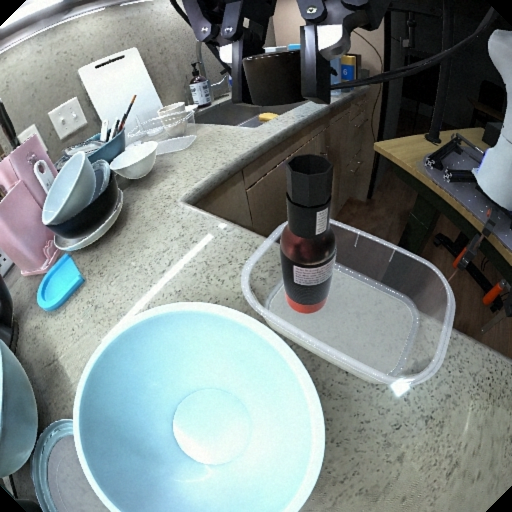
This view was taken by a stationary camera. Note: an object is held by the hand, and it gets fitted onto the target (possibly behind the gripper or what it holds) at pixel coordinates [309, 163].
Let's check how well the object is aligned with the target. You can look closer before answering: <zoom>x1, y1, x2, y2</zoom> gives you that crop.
<zoom>230, 50, 430, 250</zoom>
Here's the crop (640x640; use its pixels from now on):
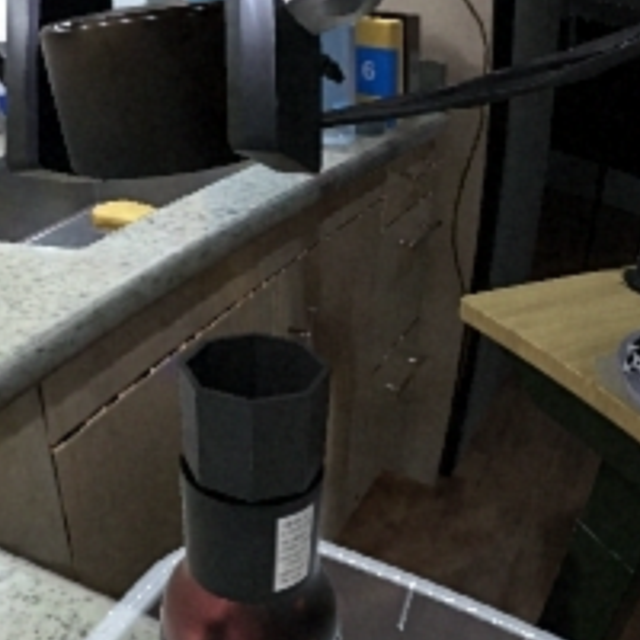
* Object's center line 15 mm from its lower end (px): (158, 68)
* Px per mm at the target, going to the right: 5.3

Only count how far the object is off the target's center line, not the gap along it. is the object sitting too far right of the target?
no

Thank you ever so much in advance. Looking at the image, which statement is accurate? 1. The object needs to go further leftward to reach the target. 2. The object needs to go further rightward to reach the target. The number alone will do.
2
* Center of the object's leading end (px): (175, 152)

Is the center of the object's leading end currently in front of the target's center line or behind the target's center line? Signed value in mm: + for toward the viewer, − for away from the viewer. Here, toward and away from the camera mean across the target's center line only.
-2.1

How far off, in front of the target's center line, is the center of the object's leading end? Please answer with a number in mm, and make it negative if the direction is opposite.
-2.1
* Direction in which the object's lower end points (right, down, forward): [0.22, 0.63, 0.75]
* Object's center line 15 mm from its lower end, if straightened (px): (166, 67)
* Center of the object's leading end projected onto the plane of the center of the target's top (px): (190, 359)
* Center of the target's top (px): (253, 364)
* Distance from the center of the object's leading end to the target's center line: 12.1 mm
